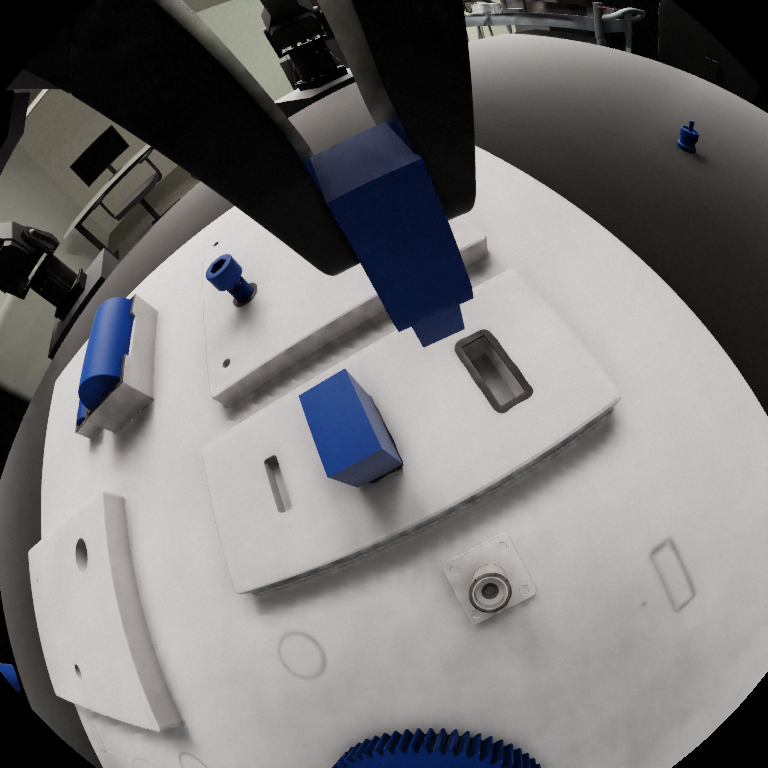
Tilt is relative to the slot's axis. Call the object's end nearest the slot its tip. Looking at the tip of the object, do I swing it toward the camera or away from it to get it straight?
Toward
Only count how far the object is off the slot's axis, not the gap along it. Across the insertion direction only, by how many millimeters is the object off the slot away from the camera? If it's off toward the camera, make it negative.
-2.5 mm
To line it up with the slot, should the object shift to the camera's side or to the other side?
the other side
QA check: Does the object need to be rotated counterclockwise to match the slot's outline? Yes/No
Yes
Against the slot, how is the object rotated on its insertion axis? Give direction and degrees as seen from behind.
Clockwise 8°
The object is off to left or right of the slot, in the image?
Left
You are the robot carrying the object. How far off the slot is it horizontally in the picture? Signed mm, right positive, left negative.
-11.3 mm
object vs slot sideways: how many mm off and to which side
11.3 mm, left
